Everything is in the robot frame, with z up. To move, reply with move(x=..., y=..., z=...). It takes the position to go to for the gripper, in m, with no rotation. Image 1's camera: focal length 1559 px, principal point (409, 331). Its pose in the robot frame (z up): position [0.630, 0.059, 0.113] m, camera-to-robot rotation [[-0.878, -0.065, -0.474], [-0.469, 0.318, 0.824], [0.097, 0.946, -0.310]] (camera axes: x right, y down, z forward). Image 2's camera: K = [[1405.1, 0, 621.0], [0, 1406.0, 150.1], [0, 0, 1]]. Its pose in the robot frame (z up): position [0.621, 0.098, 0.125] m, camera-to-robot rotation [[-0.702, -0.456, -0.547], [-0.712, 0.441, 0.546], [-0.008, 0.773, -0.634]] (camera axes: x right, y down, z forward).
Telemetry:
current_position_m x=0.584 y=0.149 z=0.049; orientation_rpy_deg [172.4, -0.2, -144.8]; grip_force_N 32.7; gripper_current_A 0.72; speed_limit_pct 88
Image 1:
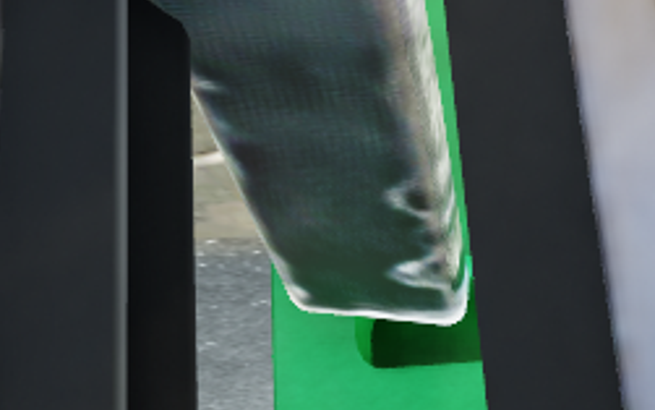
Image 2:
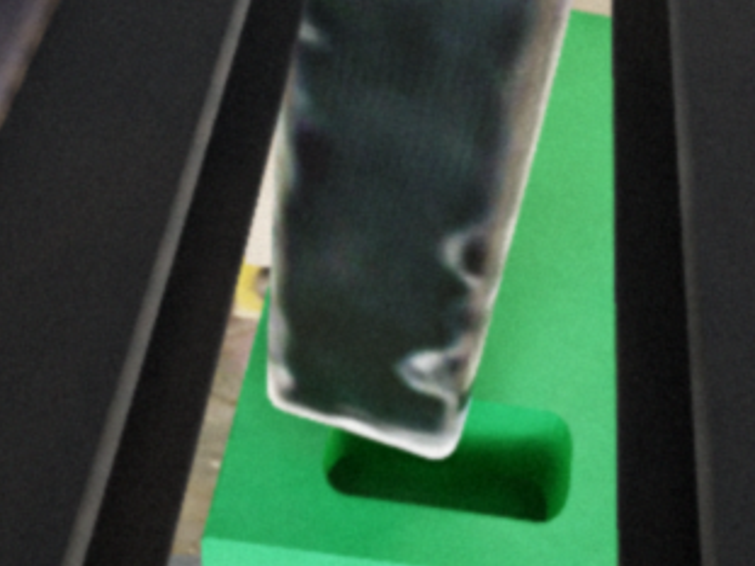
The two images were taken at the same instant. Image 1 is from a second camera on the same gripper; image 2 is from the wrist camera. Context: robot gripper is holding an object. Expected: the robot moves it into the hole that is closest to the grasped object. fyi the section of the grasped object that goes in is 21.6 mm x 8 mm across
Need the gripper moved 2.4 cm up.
move(x=0.584, y=0.149, z=0.073)
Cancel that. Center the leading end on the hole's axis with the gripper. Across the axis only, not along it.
move(x=0.576, y=0.144, z=0.051)
